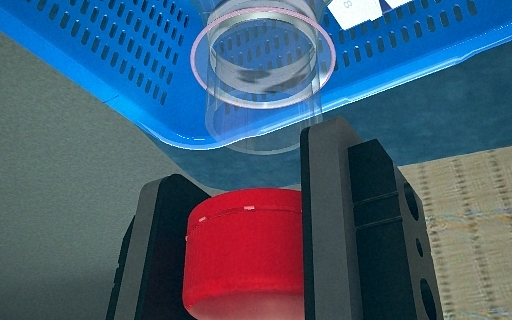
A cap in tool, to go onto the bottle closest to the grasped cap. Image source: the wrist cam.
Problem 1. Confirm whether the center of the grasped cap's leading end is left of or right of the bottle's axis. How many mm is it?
0.5 mm right
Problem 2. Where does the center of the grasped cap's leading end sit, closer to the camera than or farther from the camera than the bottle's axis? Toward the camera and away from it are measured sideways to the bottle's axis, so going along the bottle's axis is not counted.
Farther
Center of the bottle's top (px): [263, 123]
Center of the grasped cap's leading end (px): [267, 225]
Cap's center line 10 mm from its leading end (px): [267, 276]
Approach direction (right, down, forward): [0.00, -0.85, 0.53]
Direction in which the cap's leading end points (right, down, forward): [0.02, -0.85, 0.53]
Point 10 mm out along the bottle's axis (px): [264, 163]
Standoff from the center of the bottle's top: 22.4 mm
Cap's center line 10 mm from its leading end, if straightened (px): [268, 276]
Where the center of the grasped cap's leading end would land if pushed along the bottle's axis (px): [266, 130]
